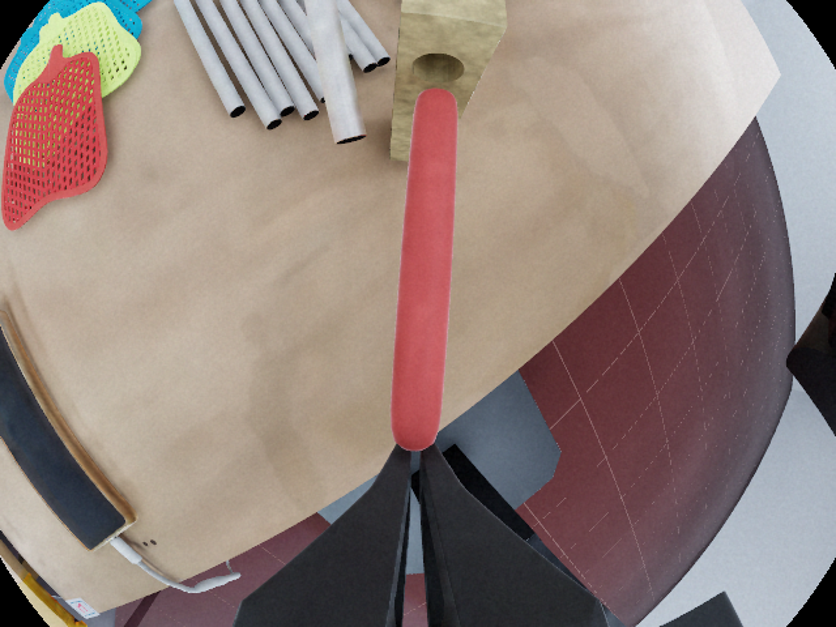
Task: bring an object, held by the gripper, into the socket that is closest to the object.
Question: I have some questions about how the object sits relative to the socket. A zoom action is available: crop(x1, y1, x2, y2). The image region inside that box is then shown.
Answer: crop(260, 20, 510, 270)
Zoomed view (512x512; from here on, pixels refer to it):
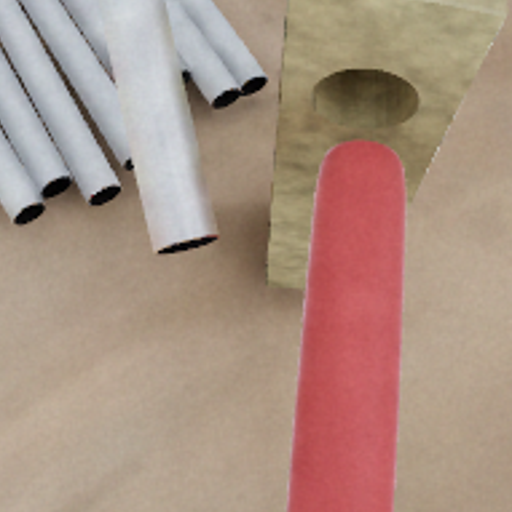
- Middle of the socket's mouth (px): (365, 100)
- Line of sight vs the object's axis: 54°
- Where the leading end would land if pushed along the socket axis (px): (364, 121)
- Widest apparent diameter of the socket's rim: 109 px
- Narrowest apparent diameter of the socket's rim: 61 px
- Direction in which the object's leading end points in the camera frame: [0.07, -1.00, -0.01]
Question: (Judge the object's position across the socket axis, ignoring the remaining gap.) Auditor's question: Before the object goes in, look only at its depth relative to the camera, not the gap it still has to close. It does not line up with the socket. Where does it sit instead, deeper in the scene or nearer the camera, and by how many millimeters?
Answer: Deeper in the scene, 5.5 mm
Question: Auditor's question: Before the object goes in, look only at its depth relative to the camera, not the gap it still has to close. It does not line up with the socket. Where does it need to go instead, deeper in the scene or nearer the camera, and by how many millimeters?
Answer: Nearer the camera, 5.5 mm
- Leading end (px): (362, 160)
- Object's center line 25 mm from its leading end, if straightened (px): (356, 309)
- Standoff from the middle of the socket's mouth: 7.7 mm
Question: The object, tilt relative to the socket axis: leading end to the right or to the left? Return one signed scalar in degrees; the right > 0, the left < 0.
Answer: 1
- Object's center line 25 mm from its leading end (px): (353, 305)
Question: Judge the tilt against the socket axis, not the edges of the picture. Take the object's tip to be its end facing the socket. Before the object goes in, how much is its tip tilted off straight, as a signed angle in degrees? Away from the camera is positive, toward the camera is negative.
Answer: +4°
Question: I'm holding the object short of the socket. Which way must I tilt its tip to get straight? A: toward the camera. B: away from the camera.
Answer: A
